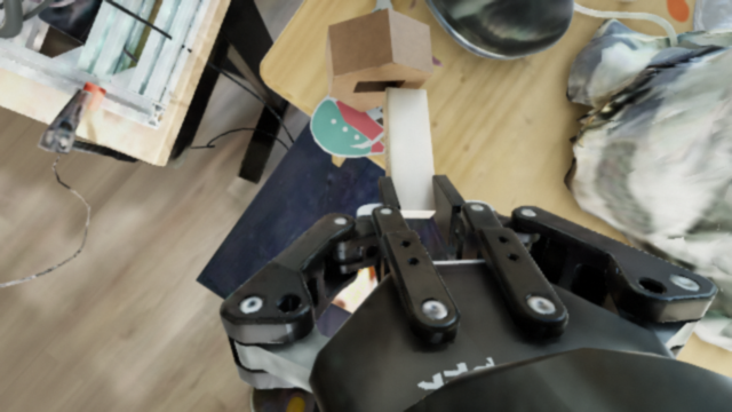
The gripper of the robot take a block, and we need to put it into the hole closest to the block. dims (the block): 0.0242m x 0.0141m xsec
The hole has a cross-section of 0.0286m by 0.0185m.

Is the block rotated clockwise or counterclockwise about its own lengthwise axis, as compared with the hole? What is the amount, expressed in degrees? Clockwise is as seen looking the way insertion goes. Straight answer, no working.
Counterclockwise, 2°
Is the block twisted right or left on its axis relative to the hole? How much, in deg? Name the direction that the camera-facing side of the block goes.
Left, 2°
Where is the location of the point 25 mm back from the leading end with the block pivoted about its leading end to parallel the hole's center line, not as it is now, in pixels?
[407, 137]
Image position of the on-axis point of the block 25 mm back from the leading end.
[406, 132]
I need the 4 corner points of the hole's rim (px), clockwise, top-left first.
[357, 81], [406, 80], [397, 91], [352, 92]
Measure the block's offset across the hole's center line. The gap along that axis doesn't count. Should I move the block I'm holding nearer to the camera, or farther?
I should move it nearer.
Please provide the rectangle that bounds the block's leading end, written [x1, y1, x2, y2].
[381, 86, 426, 104]
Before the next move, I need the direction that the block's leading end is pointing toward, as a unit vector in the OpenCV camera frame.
[-0.02, -0.95, 0.31]
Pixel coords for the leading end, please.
[403, 95]
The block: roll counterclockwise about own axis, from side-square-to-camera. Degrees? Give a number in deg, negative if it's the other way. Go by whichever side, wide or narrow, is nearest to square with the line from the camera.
-16
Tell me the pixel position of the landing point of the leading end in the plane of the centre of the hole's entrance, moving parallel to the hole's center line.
[402, 85]
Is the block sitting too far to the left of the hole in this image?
No
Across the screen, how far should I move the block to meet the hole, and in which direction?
14.4 mm to the left
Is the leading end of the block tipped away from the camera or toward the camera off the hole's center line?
Away
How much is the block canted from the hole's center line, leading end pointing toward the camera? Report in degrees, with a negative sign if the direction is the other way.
-20
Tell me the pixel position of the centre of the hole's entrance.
[378, 86]
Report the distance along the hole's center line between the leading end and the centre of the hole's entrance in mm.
6.0 mm
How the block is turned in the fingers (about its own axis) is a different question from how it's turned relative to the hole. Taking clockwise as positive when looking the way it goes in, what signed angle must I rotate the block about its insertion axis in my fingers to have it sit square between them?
-6°
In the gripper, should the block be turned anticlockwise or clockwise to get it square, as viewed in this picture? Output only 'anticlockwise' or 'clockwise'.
anticlockwise
